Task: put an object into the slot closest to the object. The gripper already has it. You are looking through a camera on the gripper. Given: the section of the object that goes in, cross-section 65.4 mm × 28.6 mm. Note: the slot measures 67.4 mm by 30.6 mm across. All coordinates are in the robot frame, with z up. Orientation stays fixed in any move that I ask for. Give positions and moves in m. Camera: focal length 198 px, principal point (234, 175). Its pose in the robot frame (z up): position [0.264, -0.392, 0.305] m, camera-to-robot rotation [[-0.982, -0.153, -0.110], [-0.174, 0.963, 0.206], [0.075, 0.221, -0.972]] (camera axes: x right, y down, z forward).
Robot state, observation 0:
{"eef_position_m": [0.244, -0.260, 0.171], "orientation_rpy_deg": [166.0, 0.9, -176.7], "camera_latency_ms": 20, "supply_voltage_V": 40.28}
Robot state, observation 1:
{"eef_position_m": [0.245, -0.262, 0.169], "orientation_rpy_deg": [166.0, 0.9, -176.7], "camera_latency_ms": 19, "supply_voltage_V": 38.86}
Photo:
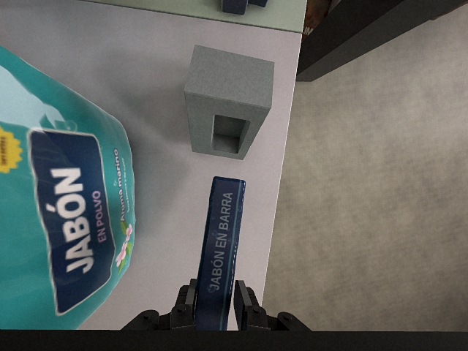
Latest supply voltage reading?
38.86 V
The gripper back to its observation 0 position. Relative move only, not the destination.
[-0.001, 0.002, 0.002]
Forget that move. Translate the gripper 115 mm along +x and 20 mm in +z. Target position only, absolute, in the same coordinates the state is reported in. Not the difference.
[0.360, -0.262, 0.189]
